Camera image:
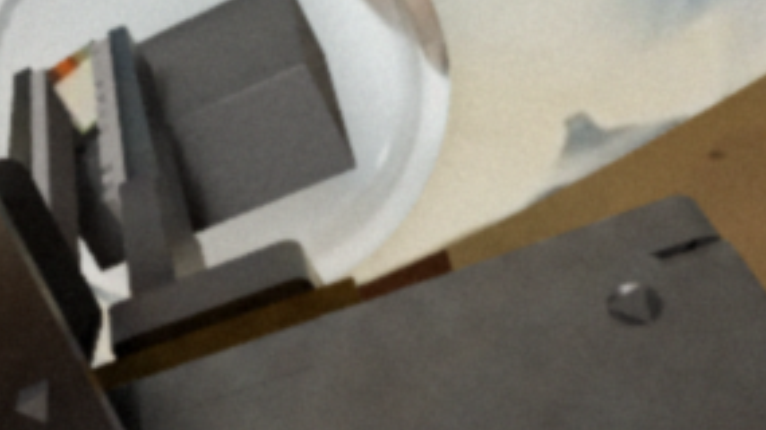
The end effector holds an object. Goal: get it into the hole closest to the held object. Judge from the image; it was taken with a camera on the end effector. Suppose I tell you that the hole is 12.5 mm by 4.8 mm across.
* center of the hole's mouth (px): (101, 141)
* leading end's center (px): (103, 113)
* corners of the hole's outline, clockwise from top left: (75, 148), (130, 123), (128, 133), (72, 158)
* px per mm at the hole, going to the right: 5.1
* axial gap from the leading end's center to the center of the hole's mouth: 4.0 mm
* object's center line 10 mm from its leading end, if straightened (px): (79, 71)
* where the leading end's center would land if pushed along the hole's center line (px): (112, 130)
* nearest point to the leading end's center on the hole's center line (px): (91, 124)
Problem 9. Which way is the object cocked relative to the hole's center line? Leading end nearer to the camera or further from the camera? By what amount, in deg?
further, 17 deg
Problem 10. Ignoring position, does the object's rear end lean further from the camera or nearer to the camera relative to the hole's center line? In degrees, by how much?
nearer, 17 deg
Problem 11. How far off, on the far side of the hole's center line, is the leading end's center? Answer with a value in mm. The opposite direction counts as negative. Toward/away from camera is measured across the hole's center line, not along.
+2.3
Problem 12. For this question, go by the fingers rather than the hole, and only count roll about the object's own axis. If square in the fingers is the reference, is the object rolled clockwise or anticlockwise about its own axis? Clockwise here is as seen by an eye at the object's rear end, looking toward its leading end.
anticlockwise
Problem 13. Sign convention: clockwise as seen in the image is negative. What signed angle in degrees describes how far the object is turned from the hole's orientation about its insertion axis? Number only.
23
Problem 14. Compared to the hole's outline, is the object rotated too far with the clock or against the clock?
against
